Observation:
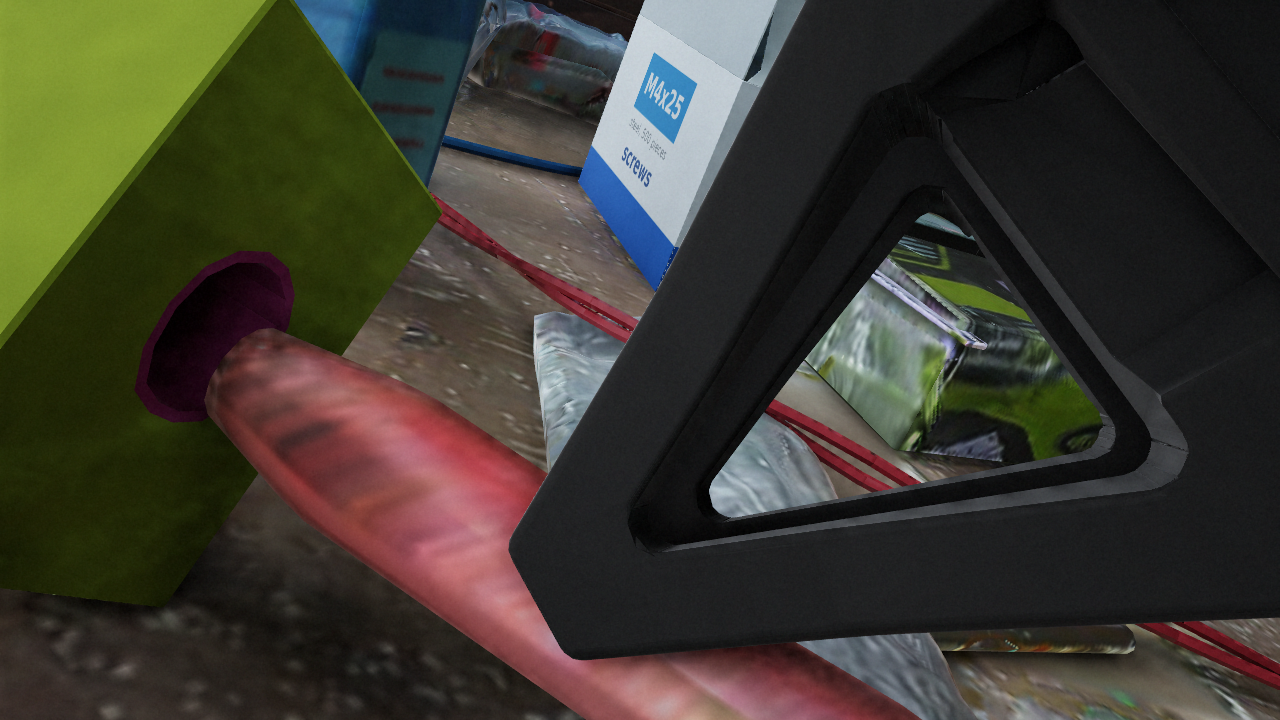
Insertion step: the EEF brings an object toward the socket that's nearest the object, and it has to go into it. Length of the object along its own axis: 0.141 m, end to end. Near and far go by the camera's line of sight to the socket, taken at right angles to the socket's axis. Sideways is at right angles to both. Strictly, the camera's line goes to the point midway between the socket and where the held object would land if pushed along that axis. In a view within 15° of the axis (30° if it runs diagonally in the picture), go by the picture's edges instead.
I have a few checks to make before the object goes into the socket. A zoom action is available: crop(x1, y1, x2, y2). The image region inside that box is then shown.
crop(60, 110, 590, 640)
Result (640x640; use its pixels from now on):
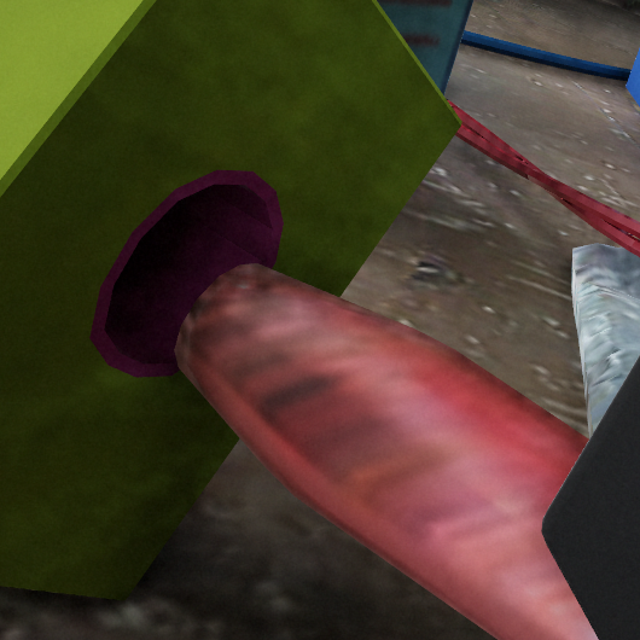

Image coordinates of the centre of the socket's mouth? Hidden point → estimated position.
[194, 275]

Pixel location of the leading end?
[224, 318]

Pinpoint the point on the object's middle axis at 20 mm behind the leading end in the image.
[366, 415]

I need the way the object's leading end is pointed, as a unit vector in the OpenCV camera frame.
[-0.83, -0.49, 0.26]

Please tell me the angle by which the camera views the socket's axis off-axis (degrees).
54

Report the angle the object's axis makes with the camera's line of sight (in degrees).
57

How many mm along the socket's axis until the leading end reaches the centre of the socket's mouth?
5.3 mm

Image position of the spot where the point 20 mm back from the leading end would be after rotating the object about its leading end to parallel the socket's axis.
[367, 410]

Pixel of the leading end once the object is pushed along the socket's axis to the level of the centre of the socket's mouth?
[188, 295]

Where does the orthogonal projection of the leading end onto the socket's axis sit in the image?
[230, 299]

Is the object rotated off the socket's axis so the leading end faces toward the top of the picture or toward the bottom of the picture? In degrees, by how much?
1° up

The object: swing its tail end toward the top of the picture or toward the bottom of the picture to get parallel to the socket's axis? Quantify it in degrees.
1° up

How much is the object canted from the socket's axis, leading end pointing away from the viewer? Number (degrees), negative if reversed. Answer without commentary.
-1

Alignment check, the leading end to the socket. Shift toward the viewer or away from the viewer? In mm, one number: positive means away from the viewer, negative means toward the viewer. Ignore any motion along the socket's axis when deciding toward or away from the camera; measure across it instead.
-1.3

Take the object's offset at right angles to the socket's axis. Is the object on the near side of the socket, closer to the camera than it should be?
No
